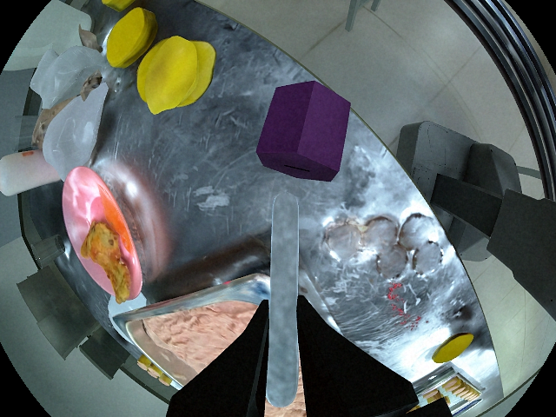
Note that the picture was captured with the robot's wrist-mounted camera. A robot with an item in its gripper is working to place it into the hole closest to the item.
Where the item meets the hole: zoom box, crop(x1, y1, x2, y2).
crop(210, 140, 370, 300)
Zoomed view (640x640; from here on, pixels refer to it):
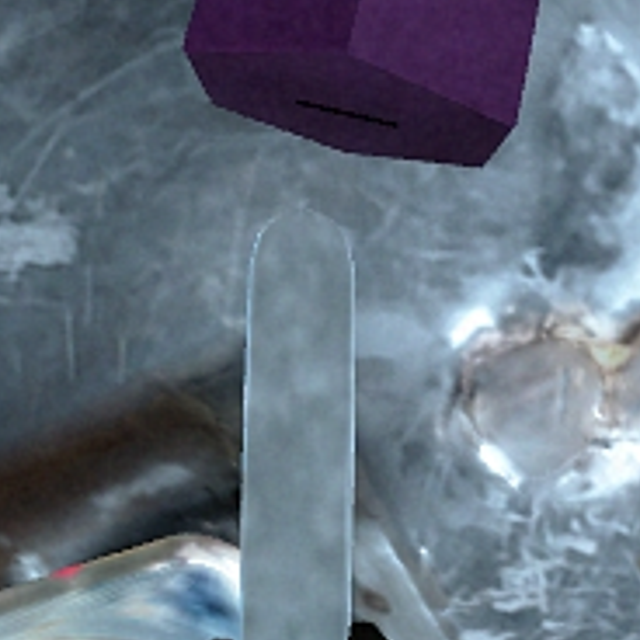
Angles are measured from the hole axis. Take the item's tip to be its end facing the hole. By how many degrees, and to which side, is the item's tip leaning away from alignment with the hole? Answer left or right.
12.6 degrees, left
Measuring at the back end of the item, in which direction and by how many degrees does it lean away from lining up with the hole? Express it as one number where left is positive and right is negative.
-12.6°
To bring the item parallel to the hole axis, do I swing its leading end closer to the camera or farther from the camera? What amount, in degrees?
Closer, 14.8 degrees
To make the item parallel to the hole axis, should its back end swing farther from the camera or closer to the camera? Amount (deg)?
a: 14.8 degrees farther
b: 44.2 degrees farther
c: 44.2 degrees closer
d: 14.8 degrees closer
a
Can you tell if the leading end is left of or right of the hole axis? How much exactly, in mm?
Left, 3 mm
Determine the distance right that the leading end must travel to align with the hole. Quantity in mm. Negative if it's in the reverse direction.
3
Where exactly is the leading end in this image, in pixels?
(302, 209)
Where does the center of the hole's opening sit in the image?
(346, 113)
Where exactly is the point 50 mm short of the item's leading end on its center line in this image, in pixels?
(296, 544)
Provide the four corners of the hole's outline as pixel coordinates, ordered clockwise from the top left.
(293, 99), (399, 123), (398, 128), (294, 104)
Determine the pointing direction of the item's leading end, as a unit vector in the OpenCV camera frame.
[0.03, -0.95, 0.31]
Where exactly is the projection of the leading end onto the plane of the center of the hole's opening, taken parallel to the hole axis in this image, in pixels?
(329, 104)
